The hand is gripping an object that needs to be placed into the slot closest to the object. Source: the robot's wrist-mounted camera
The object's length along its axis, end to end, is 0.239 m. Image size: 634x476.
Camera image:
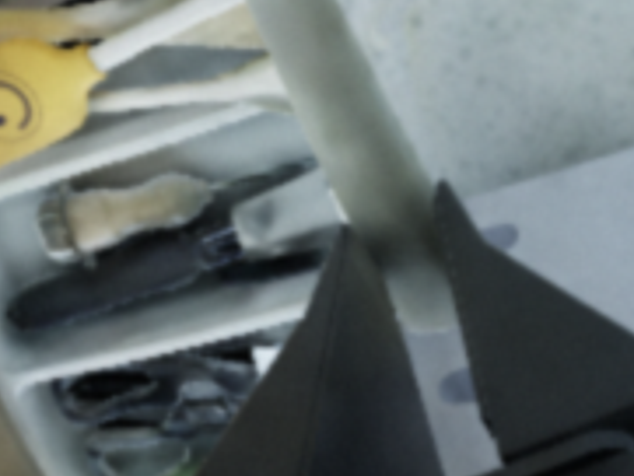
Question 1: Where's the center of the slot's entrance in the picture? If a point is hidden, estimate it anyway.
[485, 380]
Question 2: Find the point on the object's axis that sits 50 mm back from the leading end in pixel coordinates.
[353, 129]
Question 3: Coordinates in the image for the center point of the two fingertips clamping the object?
[410, 225]
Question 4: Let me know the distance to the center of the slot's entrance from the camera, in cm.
21.5 cm
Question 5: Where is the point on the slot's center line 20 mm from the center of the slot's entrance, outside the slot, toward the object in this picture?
[456, 332]
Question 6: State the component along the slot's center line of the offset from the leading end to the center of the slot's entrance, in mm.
27.3 mm
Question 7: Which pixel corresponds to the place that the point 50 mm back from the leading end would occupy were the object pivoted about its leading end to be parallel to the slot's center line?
[350, 151]
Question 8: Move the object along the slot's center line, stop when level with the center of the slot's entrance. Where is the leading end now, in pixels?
[492, 389]
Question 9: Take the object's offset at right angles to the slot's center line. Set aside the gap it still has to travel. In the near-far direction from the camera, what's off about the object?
It's too near the camera.
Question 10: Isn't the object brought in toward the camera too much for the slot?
Yes
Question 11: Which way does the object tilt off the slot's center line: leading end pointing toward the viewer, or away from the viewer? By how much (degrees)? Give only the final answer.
toward, 6.3 degrees
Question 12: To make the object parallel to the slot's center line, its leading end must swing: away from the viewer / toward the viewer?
away
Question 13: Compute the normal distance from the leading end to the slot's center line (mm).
3.2 mm
